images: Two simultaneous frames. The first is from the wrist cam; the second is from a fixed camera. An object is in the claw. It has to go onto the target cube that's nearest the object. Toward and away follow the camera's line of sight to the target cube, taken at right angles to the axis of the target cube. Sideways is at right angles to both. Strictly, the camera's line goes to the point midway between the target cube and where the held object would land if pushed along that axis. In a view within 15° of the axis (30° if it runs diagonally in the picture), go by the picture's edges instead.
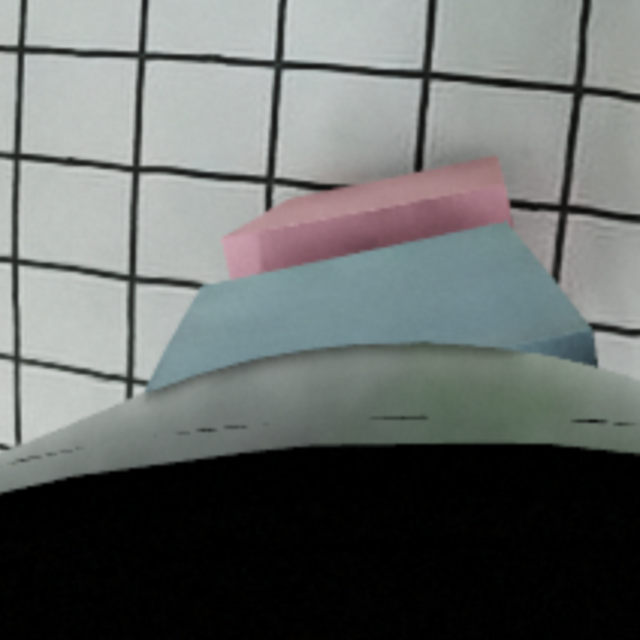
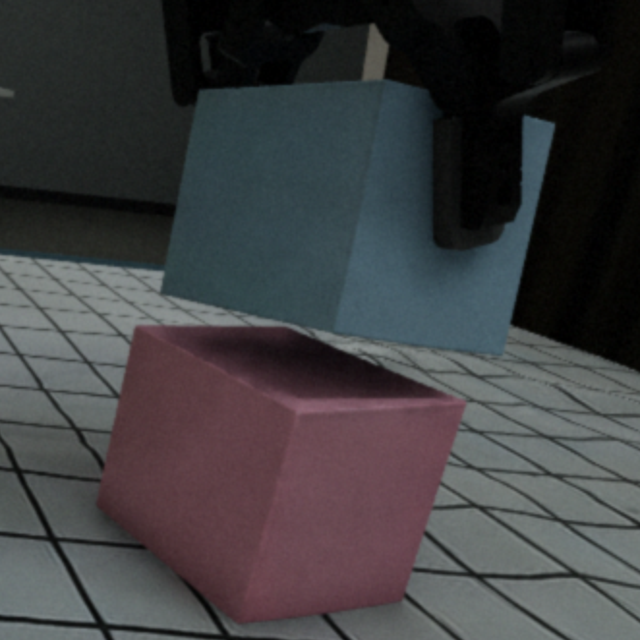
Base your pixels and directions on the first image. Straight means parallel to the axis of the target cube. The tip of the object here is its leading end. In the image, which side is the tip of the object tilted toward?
Left
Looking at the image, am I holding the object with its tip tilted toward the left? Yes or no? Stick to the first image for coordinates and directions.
Yes
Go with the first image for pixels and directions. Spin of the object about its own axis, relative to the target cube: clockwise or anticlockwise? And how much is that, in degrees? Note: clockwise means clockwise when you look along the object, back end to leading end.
0 degrees
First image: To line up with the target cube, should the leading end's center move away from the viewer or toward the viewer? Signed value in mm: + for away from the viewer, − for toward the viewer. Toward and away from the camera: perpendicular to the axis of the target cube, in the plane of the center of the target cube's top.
-7
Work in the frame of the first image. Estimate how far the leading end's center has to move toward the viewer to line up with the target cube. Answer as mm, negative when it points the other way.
7
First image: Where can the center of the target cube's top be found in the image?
(388, 349)
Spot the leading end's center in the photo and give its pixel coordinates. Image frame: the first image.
(383, 395)
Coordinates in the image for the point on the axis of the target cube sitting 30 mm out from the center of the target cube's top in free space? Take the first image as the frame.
(372, 393)
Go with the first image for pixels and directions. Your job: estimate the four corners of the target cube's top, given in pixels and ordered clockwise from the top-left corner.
(218, 238), (506, 181), (554, 453), (283, 492)
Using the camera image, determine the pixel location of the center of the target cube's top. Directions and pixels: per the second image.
(291, 360)
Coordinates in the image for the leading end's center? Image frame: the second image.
(320, 324)
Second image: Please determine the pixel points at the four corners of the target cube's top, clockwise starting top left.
(132, 324), (285, 325), (471, 402), (297, 409)
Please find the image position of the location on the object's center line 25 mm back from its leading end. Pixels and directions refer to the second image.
(336, 248)
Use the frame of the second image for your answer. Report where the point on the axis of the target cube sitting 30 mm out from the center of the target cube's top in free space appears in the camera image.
(314, 272)
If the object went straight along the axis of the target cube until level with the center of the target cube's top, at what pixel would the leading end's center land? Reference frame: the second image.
(310, 361)
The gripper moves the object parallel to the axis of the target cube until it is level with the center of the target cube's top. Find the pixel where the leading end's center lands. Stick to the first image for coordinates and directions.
(389, 377)
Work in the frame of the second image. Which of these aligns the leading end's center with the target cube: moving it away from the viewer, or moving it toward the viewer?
Toward
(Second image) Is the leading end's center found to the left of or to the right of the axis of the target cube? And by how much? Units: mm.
6 mm right
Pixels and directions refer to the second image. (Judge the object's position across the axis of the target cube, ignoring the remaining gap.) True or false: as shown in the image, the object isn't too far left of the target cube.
True
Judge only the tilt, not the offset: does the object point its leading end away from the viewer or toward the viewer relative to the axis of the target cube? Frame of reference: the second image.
Toward
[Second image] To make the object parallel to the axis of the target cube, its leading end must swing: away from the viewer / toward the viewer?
Away
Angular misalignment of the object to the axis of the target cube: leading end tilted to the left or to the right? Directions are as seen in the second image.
Right
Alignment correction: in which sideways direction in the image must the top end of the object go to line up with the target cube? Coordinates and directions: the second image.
Right
